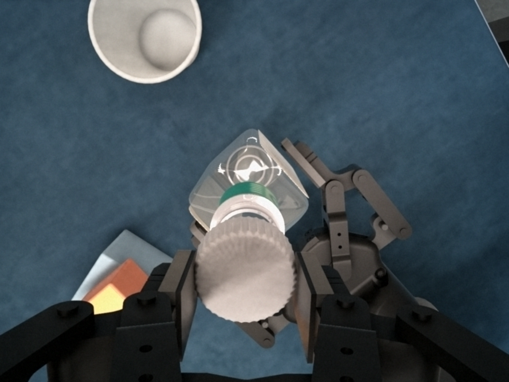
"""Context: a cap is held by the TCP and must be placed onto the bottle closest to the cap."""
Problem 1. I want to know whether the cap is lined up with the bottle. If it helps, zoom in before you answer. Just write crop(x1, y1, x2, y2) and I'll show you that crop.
crop(200, 140, 370, 310)
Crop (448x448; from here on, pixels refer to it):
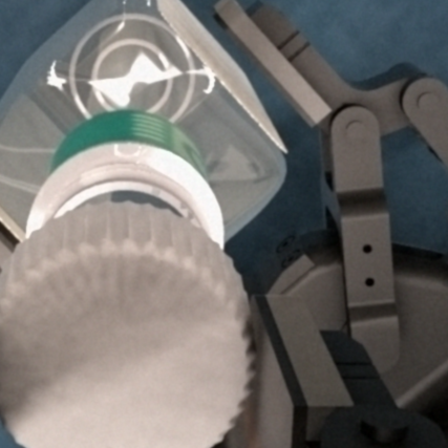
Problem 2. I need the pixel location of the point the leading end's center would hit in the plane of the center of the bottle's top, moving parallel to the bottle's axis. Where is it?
(123, 234)
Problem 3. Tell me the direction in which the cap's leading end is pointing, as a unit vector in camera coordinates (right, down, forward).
[-0.02, -0.32, 0.95]
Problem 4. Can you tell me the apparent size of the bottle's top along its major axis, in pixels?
171 px
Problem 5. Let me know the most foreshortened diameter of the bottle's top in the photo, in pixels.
160 px
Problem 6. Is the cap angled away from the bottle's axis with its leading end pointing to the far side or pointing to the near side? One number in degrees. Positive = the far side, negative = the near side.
-6
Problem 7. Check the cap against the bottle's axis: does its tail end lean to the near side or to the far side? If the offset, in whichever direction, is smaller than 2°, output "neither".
Far side
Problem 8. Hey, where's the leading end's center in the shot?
(118, 318)
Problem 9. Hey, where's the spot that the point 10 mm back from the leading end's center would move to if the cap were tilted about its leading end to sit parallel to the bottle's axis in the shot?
(117, 346)
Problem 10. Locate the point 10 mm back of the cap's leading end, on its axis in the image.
(118, 354)
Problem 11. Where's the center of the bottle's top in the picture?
(124, 263)
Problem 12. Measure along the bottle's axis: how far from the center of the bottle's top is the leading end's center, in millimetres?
38.8 mm
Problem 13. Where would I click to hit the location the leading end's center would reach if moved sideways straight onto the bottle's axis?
(119, 353)
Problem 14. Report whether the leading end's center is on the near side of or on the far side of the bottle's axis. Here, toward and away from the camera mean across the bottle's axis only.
Near side
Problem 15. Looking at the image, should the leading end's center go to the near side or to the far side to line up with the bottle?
Far side
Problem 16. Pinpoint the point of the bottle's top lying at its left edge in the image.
(38, 259)
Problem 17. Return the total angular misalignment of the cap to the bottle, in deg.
6°
